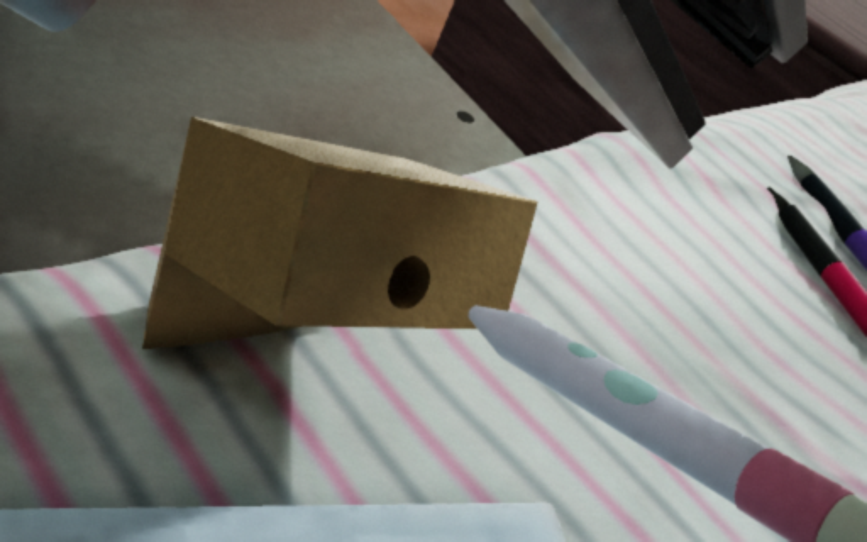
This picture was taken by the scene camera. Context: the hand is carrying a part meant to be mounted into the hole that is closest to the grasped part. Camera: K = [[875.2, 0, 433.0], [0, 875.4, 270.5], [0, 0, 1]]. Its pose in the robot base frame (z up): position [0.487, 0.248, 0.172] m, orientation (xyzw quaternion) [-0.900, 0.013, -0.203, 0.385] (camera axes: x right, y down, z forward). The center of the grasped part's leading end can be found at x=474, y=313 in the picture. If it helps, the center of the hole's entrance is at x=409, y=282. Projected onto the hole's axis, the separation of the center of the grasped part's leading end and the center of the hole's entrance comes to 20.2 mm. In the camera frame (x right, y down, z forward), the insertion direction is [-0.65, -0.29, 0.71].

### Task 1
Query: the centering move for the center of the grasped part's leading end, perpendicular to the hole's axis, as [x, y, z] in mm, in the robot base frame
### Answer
[0.5, 0.0, -0.4]
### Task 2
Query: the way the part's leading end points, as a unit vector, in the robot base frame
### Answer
[-0.29, 0.85, -0.44]
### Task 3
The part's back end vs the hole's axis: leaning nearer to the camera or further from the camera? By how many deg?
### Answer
nearer, 3.5°
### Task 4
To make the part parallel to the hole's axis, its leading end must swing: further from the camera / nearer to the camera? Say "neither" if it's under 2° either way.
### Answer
nearer
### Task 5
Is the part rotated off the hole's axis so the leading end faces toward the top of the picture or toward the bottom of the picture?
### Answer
up
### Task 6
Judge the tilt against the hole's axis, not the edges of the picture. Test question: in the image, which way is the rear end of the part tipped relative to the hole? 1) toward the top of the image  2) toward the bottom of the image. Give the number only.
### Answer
2
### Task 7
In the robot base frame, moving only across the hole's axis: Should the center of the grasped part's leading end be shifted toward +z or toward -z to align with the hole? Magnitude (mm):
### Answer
-z, 0.4 mm
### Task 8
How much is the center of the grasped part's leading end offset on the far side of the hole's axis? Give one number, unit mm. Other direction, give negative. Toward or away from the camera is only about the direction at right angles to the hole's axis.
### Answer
-0.7
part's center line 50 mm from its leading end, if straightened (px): x=703, y=422
